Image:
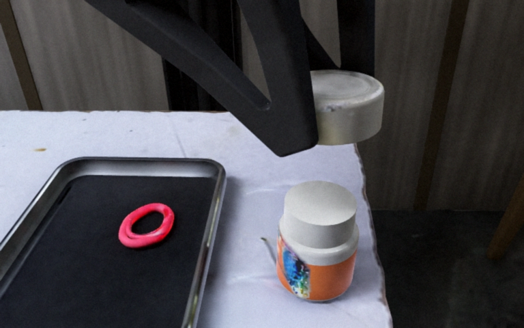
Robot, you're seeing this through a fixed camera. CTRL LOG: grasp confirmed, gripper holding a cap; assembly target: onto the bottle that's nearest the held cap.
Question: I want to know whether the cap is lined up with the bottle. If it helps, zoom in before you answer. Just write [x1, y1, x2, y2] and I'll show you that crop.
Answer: [180, 80, 410, 310]
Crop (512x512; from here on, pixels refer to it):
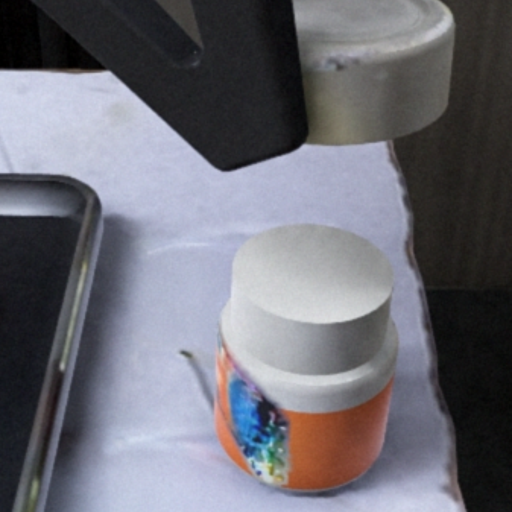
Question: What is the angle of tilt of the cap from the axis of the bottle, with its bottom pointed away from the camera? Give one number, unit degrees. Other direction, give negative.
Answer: -5
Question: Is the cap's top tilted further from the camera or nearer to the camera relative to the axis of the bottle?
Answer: further
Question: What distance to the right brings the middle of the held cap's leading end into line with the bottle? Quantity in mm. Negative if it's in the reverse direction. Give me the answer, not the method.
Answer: -0.9
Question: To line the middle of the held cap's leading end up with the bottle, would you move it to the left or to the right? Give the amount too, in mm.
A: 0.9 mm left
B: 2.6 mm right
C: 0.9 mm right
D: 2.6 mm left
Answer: A
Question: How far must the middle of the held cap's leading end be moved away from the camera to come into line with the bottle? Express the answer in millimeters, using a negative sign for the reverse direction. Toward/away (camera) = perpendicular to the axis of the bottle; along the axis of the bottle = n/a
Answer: -1.7
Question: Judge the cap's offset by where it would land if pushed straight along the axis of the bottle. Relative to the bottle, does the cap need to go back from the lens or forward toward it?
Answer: Forward toward the lens, 1.7 mm.
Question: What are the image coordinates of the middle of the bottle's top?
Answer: (312, 270)
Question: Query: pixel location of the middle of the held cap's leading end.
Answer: (328, 97)
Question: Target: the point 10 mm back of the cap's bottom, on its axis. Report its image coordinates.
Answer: (329, 28)
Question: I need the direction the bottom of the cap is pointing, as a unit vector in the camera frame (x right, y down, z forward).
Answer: [0.06, 0.88, 0.46]
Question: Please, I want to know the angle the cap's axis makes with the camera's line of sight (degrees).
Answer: 67°
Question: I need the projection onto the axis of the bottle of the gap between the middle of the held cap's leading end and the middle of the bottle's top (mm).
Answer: 28.8 mm
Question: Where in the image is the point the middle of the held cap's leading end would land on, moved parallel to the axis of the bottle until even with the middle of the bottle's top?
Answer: (318, 264)
